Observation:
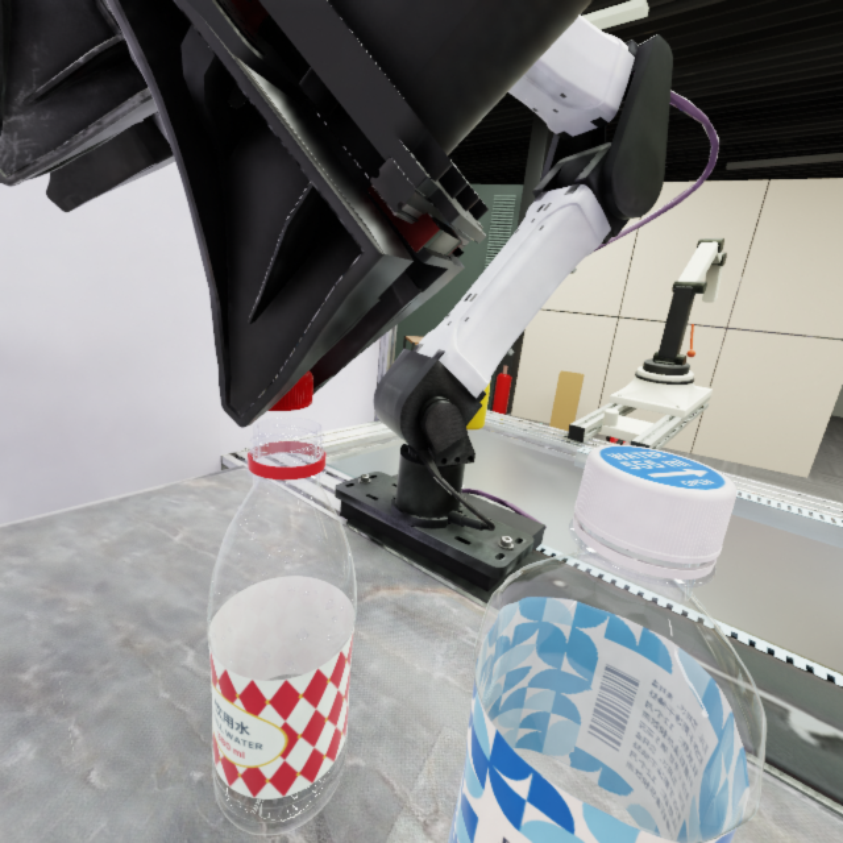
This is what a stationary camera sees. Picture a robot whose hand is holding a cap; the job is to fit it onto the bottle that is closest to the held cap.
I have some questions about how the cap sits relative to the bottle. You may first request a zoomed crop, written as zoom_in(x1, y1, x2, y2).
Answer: zoom_in(210, 300, 390, 480)
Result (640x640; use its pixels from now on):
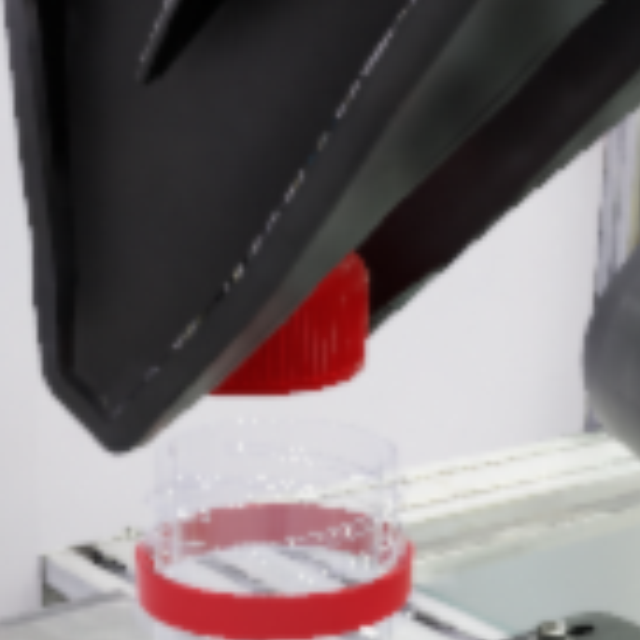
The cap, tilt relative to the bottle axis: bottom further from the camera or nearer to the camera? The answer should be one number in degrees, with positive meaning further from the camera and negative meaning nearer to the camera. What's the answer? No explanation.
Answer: 3
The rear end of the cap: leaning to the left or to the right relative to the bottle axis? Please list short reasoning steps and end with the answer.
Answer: Bottom at (226, 352)
10 mm back along its center line: (230, 259)
If it were straight, that would be at (226, 258)
The difference has a component of 3.6 px to the right
At about 10.22 px/mm, that's 3.6 / 10.22 = 0.4 mm
Its rear end leans asin(0.4 / 10) = 2° that way, so its bottom points to the left
Answer: Right
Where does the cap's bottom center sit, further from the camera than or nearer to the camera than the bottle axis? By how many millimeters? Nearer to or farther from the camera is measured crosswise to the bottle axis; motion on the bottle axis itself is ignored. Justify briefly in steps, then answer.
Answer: Bottom at (226, 352), bottle at (279, 449)
Gap along the axis ≈ 8.4 mm
Pushed straight on, it lands at (225, 429)
Its miss has a component of 18.9 px further from the camera
Scale that way ≈ 2.79 px/mm
Offset = 18.9 / 2.79 = 6.8 mm
Answer: 6.8 mm further
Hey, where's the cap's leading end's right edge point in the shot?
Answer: (365, 360)
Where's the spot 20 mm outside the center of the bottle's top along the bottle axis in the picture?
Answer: (282, 257)
